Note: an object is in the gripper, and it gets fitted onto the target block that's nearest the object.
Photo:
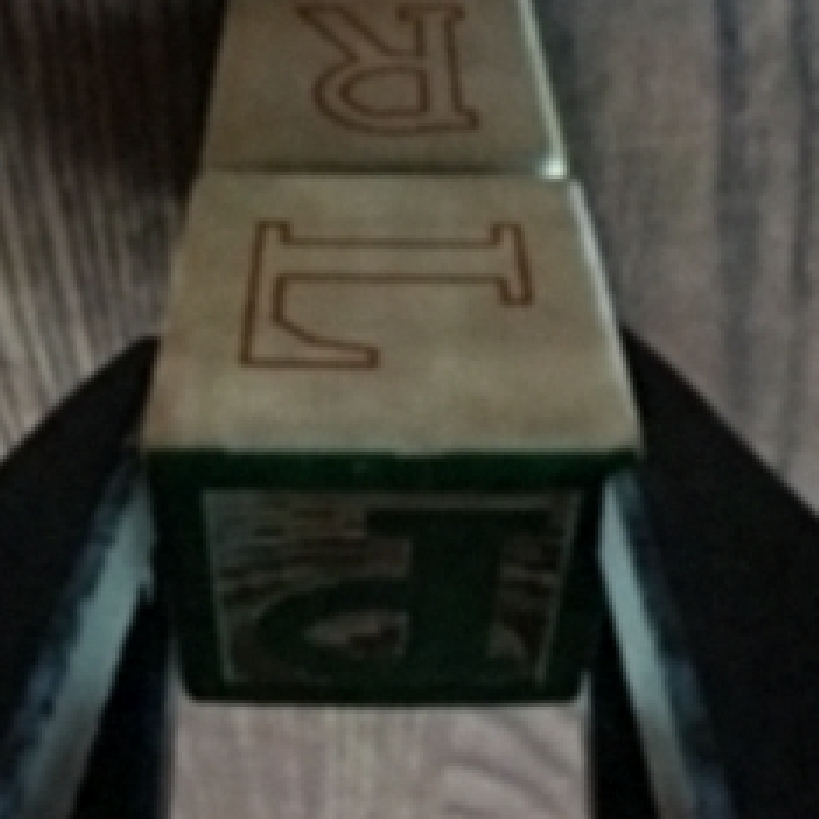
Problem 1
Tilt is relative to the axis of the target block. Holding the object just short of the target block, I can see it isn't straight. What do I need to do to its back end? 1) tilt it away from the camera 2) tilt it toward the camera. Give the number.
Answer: 1
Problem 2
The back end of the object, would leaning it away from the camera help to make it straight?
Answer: Yes
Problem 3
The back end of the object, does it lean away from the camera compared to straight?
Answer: No
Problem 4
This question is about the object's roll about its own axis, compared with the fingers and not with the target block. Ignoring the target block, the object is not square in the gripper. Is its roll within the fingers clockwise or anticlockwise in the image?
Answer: Clockwise
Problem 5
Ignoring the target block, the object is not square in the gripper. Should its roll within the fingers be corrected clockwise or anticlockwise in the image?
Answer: Anticlockwise
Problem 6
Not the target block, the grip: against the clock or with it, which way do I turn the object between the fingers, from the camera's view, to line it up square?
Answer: against
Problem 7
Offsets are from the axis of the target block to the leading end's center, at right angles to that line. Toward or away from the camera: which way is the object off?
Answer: Toward the camera
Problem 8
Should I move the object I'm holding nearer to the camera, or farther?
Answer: I should move it farther.
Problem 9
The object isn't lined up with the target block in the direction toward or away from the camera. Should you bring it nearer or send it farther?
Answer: Farther
